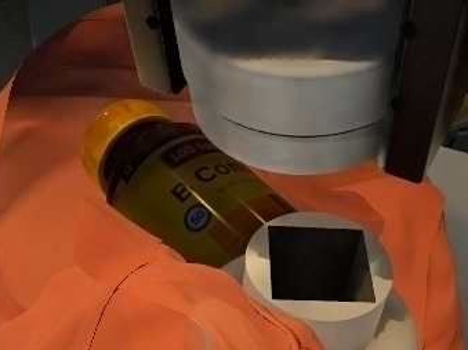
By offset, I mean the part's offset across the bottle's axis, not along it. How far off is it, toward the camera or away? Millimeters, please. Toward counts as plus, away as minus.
-5.7 mm

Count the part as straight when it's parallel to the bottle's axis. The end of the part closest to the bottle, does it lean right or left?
It leans right.

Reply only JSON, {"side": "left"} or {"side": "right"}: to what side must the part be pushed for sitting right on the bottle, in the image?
{"side": "right"}

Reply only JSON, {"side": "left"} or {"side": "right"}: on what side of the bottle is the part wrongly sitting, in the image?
{"side": "left"}

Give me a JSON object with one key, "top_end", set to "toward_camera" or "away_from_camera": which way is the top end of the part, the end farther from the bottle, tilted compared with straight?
{"top_end": "toward_camera"}

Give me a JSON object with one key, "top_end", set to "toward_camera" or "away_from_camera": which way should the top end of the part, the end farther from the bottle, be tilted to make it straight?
{"top_end": "away_from_camera"}
